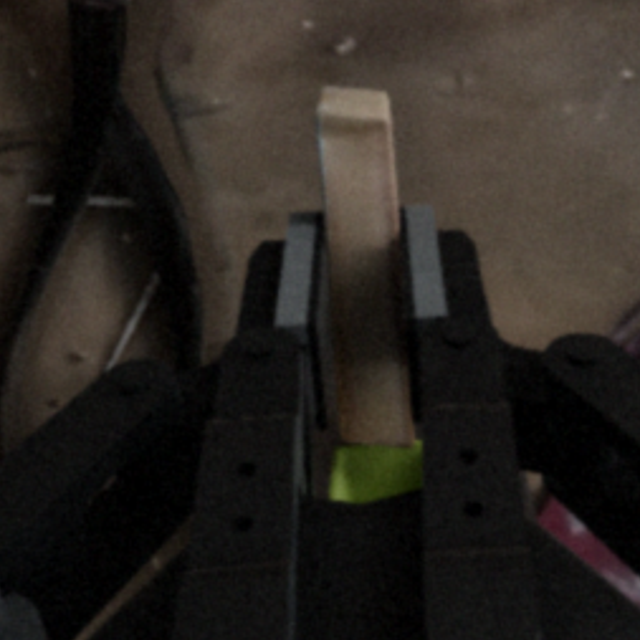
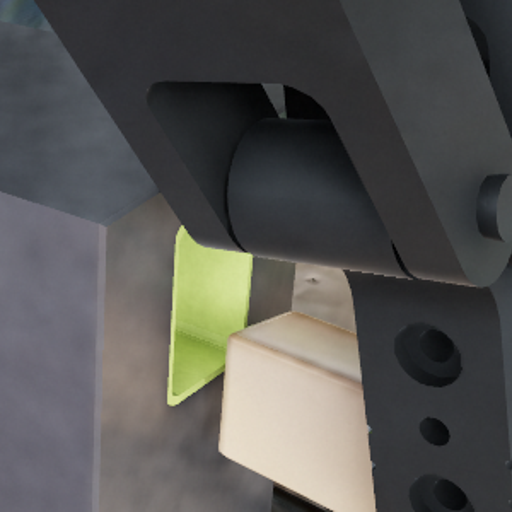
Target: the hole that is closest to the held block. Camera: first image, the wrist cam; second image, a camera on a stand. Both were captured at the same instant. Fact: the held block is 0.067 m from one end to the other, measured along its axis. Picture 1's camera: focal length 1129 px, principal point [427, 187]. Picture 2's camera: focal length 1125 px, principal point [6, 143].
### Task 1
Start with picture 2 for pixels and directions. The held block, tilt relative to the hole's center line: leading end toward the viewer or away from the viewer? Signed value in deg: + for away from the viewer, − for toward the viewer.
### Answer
5

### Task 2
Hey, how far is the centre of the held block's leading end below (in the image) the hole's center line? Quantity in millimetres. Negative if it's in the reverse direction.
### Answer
8.4

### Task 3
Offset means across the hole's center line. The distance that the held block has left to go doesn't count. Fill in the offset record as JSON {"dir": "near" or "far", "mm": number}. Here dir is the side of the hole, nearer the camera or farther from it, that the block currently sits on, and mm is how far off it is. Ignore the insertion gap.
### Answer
{"dir": "far", "mm": 6.5}

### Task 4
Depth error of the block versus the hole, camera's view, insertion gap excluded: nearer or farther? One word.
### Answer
farther

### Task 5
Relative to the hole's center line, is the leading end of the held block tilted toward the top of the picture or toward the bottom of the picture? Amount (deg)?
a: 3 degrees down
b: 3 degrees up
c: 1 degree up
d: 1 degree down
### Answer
b

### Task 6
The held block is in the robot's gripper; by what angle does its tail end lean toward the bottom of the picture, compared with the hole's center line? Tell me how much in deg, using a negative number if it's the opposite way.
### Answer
3
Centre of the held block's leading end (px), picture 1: [379, 425]
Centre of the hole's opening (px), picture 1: [386, 478]
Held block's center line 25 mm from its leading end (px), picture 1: [372, 310]
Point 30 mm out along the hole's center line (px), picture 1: [361, 337]
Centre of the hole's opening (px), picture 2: [213, 297]
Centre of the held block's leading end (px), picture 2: [247, 378]
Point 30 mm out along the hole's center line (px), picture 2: [447, 378]
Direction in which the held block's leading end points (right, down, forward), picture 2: [-0.72, -0.25, 0.65]
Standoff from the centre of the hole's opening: 5.4 mm
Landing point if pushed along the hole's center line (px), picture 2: [210, 364]
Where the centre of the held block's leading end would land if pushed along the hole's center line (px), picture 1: [383, 449]

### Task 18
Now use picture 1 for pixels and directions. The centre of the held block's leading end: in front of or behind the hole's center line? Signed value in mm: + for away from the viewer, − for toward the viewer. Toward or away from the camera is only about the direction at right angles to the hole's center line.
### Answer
10.6

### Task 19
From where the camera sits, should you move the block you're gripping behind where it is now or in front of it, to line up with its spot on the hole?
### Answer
In front

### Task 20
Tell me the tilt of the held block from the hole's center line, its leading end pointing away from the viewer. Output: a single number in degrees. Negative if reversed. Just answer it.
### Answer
1
